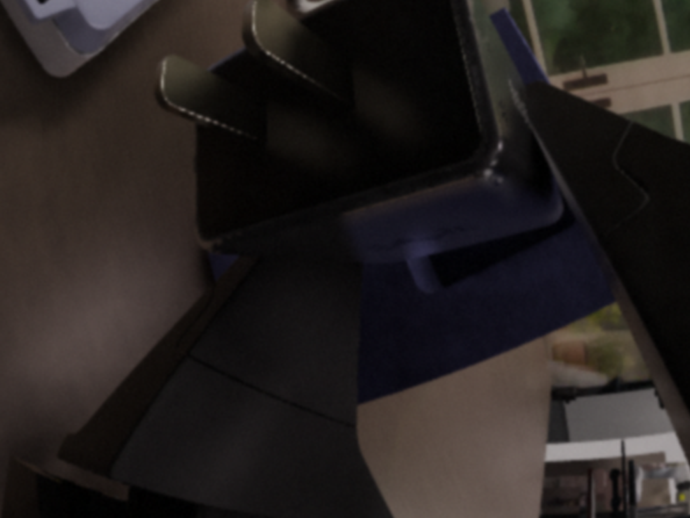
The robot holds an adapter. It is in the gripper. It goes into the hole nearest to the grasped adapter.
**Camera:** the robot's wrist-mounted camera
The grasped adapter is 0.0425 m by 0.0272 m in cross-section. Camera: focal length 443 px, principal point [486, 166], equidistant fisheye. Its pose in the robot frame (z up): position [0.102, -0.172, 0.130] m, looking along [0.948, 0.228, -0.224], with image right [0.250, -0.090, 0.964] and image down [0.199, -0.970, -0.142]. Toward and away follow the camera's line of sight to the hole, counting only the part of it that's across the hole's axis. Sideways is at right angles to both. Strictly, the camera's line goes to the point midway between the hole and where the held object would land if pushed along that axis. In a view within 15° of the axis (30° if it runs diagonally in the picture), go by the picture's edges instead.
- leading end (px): [456, 184]
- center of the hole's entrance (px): [475, 208]
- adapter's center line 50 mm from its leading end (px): [313, 110]
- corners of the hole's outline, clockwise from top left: [381, 197], [530, 117], [583, 220], [421, 297]
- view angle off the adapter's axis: 22.1°
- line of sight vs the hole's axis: 17.1°
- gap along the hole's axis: 1.26 cm
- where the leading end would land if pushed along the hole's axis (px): [472, 193]
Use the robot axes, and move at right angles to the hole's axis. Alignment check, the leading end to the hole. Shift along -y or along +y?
-y
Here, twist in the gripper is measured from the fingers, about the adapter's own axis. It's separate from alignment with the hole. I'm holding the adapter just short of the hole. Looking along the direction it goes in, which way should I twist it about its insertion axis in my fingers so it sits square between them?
Counterclockwise
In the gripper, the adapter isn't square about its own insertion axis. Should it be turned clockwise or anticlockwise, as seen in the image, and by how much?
anticlockwise, 5.0°
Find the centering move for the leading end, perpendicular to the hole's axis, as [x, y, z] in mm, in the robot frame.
[0.0, -3.9, 0.4]
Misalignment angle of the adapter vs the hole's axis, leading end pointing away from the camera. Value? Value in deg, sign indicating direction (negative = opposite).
-1.5
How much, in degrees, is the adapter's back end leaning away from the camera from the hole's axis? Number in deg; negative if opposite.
1.5
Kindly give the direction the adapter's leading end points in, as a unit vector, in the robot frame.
[1.00, -0.01, 0.02]
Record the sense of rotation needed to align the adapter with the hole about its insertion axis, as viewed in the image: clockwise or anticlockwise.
anticlockwise
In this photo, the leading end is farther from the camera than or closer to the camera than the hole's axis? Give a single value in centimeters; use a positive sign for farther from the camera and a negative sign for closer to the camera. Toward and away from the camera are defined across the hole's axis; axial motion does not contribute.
0.24
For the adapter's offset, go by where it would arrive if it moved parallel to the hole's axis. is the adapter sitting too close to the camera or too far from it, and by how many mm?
too far from the camera, 2.4 mm
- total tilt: 1.5°
